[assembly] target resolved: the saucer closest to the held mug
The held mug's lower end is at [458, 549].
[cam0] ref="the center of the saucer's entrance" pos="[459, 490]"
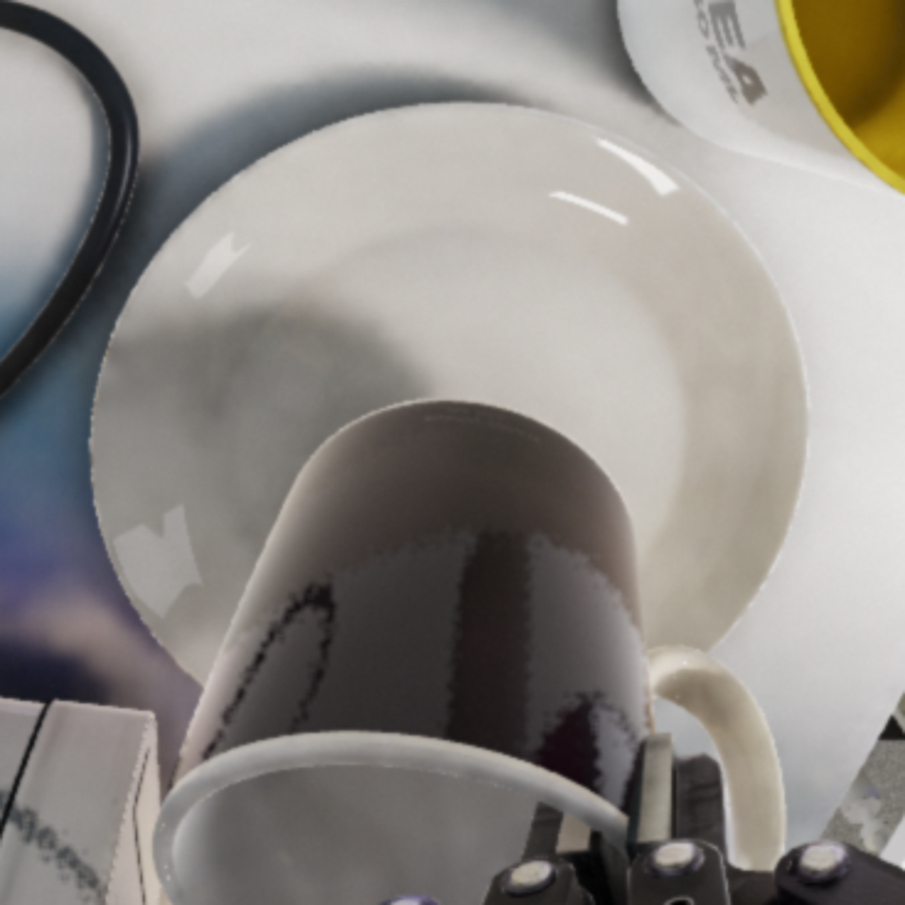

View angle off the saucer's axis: 26.1 degrees
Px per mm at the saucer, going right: 4.0
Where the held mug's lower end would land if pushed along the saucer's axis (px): [455, 527]
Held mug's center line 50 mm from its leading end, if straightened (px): [480, 673]
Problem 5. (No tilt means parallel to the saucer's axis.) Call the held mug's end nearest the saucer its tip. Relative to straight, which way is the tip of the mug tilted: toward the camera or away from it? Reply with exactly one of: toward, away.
toward
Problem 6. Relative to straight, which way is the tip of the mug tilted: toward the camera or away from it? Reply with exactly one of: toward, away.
toward
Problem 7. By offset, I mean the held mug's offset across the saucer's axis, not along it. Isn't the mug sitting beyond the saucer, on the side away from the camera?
Yes
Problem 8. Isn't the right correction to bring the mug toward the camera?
Yes
